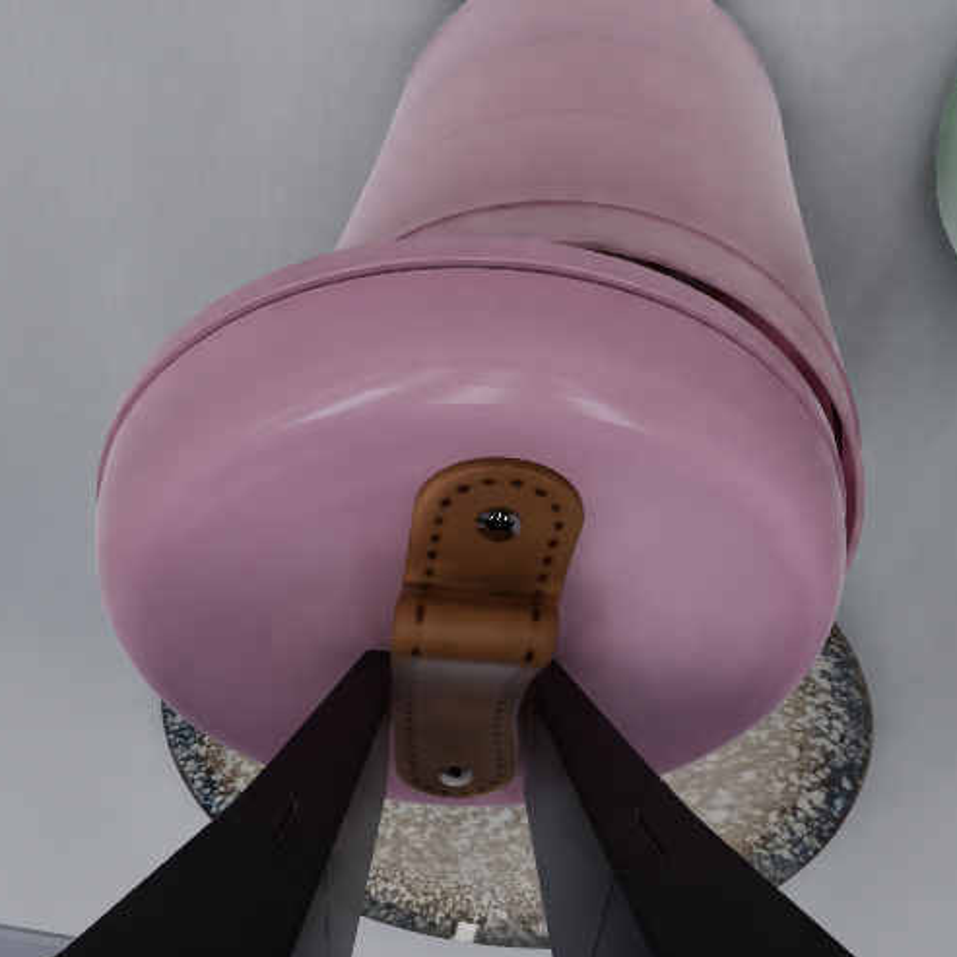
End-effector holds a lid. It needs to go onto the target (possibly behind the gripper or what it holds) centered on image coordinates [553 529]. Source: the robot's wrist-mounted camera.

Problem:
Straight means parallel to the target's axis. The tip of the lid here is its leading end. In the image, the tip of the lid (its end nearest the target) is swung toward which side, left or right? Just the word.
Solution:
left
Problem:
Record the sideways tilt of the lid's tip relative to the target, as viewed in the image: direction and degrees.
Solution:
Left, 6°
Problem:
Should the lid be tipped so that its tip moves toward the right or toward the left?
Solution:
Its tip should move toward the right.
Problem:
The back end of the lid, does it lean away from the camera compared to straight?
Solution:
Yes
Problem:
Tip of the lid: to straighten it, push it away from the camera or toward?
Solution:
Away
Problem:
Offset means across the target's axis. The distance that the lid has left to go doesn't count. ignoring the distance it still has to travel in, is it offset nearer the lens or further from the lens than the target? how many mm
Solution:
nearer the lens, 7.0 mm
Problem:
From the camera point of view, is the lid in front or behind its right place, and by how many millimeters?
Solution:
In front, 7.0 mm
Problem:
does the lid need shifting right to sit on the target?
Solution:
yes
